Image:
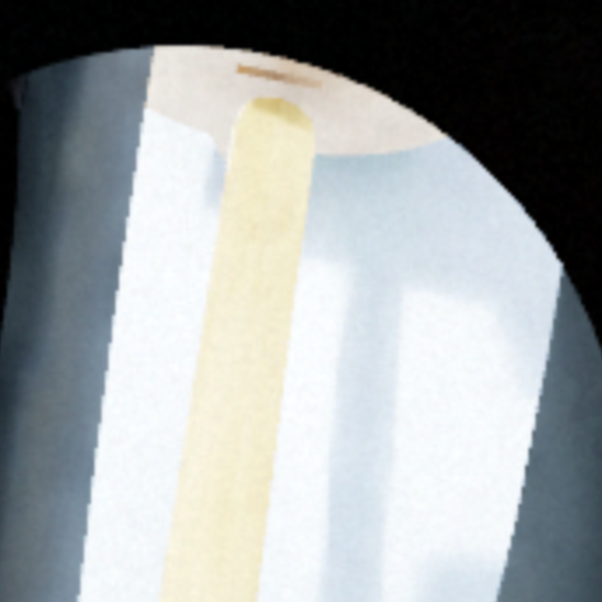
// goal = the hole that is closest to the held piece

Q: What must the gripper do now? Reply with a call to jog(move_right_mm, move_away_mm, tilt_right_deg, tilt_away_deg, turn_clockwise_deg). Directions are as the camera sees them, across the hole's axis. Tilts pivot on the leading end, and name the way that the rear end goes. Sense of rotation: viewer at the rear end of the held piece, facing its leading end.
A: jog(-0.4, -0.2, -1, 2, -13)
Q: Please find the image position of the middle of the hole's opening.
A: (279, 77)
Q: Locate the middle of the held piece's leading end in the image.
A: (279, 100)
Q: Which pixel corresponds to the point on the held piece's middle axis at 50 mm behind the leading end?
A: (223, 496)
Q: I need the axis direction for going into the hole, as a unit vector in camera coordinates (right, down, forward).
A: [0.15, -0.96, 0.24]
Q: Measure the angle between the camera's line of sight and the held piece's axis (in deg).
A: 64°
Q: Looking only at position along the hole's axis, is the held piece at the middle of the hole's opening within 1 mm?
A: No
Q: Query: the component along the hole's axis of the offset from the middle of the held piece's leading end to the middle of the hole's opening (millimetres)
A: 3.3 mm
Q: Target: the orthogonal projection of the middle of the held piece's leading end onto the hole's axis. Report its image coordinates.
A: (276, 99)
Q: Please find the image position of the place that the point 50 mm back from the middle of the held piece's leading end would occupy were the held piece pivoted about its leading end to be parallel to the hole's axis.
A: (213, 494)
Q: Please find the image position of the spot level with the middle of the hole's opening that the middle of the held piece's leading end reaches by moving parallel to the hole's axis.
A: (282, 78)
